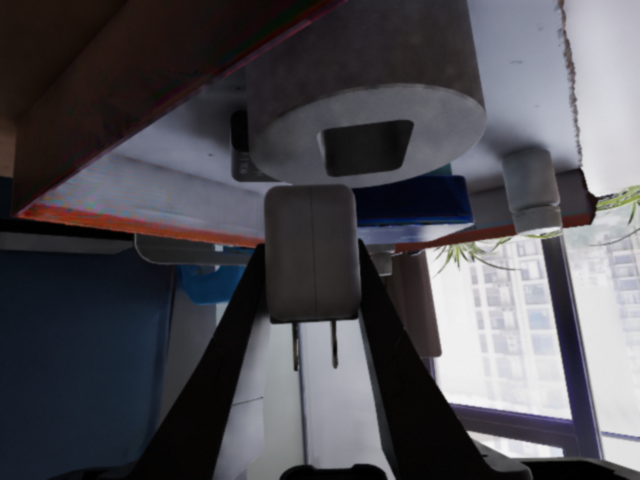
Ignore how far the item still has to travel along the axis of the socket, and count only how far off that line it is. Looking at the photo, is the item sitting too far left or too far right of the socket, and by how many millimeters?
Too far left, 21.6 mm
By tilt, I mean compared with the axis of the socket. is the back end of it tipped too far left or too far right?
left
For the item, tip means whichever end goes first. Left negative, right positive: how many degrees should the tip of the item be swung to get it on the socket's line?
-2°
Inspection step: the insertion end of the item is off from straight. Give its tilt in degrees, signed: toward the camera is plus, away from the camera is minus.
3°
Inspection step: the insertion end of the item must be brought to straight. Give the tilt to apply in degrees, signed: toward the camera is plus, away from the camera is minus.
-3°
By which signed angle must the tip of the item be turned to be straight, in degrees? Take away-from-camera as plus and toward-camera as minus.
+3°
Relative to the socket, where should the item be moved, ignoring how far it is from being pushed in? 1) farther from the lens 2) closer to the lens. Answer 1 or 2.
1
